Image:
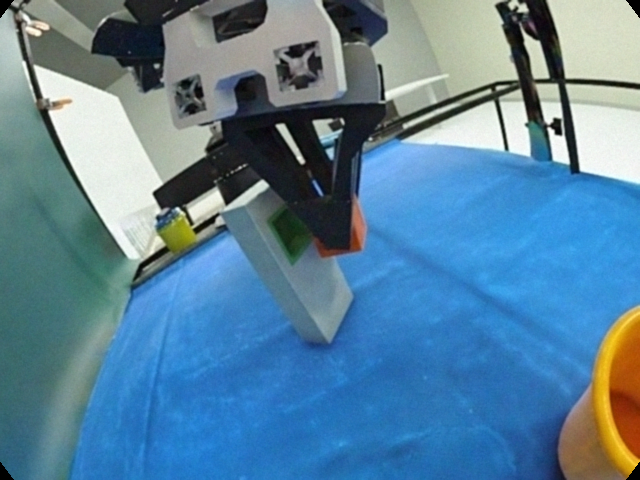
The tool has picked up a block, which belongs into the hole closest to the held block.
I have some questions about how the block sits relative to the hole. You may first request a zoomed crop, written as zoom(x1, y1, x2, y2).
zoom(250, 140, 410, 300)
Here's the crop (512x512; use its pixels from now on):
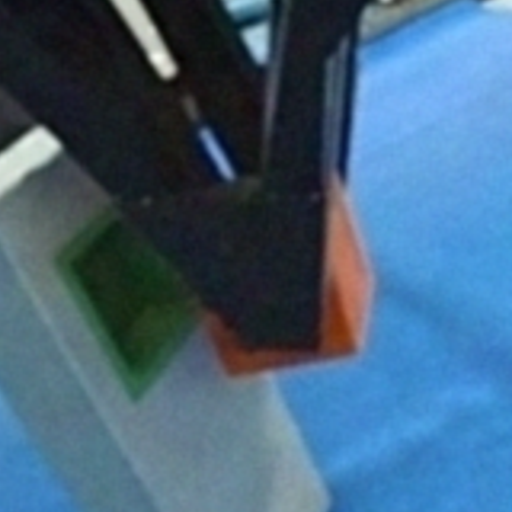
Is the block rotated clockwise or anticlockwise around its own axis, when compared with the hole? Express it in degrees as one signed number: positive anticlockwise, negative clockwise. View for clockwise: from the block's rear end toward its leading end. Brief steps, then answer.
Across its leading end, its midline runs from [195, 225] to [243, 341]
Matched to the hole, that would run from [195, 226] to [243, 340]
So it's rolled about 1° clockwise
Answer: -1
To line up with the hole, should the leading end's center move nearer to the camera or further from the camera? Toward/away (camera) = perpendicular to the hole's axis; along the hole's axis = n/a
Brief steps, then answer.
Leading end at [220, 285], hole at [140, 285]
Gap along the axis ≈ 13.5 mm
Pushed straight in, it lands at [163, 294]
Its miss has a component of 21.5 px further from the camera
Scale that way ≈ 3.36 px/mm
Offset = 21.5 / 3.36 = 6.4 mm
Answer: nearer
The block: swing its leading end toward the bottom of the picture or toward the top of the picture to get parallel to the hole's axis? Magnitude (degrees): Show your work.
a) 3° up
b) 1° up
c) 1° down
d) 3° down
Leading end at [220, 285]
20 mm back along its center line: [323, 263]
If it were straight, that would be at [315, 271]
The difference has a component of 6.1 px toward the top of the picture
At about 5.79 px/mm, that's 6.1 / 5.79 = 1.1 mm
Its rear end leans asin(1.1 / 20) = 3° that way, so its leading end points toward the bottom of the picture
Answer: a
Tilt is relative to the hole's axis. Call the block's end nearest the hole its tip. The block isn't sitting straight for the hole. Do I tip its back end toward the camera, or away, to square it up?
Toward
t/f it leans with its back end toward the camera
false
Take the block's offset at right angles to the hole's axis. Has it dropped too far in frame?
Yes
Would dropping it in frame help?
No
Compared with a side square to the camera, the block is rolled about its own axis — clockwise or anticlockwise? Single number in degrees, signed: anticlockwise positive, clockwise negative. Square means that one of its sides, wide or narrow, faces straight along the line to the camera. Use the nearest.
26
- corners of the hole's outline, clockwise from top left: [68, 264], [144, 191], [200, 302], [136, 383]
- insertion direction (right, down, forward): [-0.81, 0.10, 0.57]
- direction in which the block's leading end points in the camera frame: [-0.91, 0.18, 0.38]
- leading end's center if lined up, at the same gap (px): [197, 275]
